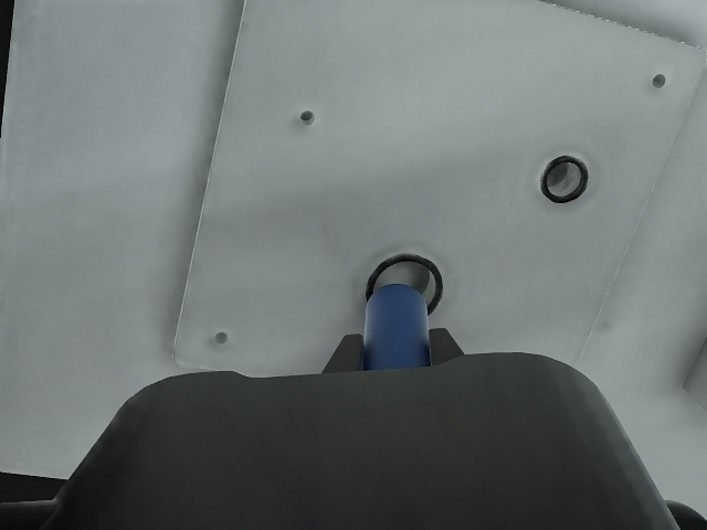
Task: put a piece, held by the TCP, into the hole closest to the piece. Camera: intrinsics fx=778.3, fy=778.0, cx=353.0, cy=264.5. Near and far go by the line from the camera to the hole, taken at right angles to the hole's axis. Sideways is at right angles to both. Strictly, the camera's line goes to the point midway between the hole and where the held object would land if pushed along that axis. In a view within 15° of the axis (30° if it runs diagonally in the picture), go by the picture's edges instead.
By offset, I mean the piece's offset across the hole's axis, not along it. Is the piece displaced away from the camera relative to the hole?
Yes
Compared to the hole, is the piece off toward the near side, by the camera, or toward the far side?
Toward the far side, 1.0 mm.
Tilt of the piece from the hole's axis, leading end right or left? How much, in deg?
Right, 10 degrees
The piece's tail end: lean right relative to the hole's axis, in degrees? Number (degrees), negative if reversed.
-10
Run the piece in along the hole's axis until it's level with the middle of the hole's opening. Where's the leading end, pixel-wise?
[392, 300]
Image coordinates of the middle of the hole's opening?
[404, 290]
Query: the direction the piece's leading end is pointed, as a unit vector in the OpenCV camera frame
[0.04, -0.41, 0.91]
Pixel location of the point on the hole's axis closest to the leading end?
[409, 300]
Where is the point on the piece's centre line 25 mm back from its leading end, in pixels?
[397, 360]
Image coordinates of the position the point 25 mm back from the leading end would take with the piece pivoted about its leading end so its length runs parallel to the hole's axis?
[417, 360]
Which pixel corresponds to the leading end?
[396, 310]
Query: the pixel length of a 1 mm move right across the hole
3.8
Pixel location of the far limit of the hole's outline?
[416, 316]
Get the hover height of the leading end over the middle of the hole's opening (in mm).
5.8 mm
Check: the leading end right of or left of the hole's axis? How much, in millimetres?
Left, 4.1 mm
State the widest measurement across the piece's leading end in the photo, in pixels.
61 px
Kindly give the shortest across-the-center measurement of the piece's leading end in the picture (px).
54 px
